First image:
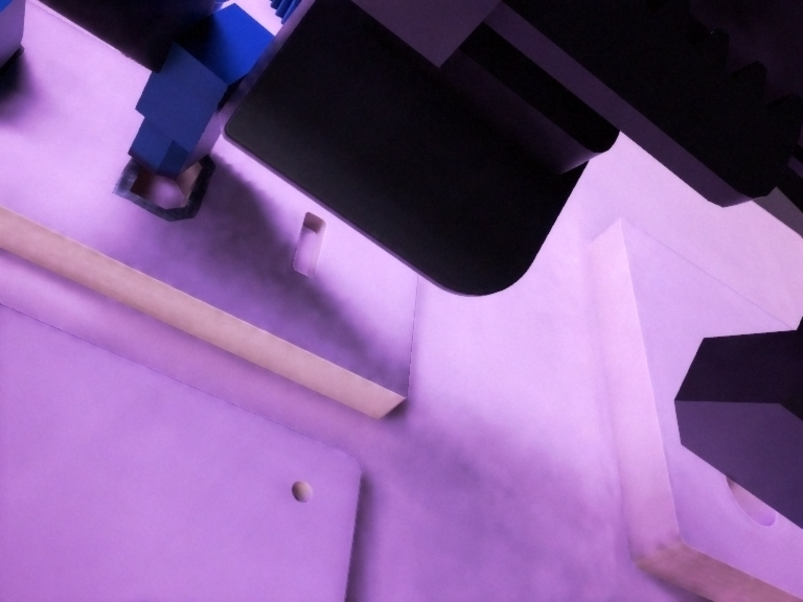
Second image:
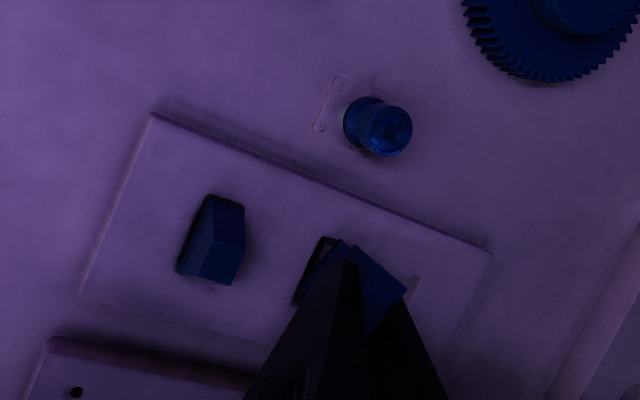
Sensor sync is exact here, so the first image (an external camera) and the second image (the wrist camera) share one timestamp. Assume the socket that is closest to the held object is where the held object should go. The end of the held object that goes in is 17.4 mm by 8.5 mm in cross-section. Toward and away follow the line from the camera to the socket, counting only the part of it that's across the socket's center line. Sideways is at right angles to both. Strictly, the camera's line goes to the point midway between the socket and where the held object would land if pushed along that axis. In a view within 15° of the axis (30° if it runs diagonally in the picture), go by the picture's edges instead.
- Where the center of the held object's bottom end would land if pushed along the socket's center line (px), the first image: (169, 159)
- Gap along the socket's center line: 3 mm
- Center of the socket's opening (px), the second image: (325, 276)
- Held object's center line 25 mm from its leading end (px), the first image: (231, 43)
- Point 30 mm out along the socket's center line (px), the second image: (369, 326)
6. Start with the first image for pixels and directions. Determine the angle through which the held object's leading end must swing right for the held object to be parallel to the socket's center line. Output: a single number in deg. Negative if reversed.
-0.6
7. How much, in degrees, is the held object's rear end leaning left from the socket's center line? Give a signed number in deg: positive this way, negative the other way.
0.6
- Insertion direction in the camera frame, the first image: [-0.55, 0.55, 0.62]
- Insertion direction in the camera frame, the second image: [-0.35, -0.29, 0.89]
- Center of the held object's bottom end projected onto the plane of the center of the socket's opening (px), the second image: (326, 266)
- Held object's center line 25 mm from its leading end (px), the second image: (366, 308)
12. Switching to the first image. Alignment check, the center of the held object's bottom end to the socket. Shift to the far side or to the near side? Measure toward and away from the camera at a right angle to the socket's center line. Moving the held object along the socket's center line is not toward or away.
Near side
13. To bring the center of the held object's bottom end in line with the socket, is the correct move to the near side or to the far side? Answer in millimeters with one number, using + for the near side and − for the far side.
3
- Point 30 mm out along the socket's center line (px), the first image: (240, 47)
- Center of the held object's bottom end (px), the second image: (330, 269)
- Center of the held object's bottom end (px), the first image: (174, 149)
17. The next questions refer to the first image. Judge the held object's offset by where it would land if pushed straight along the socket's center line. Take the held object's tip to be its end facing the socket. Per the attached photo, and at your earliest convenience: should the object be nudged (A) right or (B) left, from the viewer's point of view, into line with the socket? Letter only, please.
A
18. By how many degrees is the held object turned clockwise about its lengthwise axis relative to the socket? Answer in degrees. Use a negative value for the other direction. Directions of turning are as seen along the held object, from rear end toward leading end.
17.5
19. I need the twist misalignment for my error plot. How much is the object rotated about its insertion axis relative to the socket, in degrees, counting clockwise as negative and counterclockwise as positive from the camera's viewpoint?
-17.5°
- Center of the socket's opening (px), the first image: (170, 172)
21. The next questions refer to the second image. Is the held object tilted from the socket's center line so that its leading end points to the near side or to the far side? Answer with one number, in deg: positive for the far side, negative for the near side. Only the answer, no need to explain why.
0.8
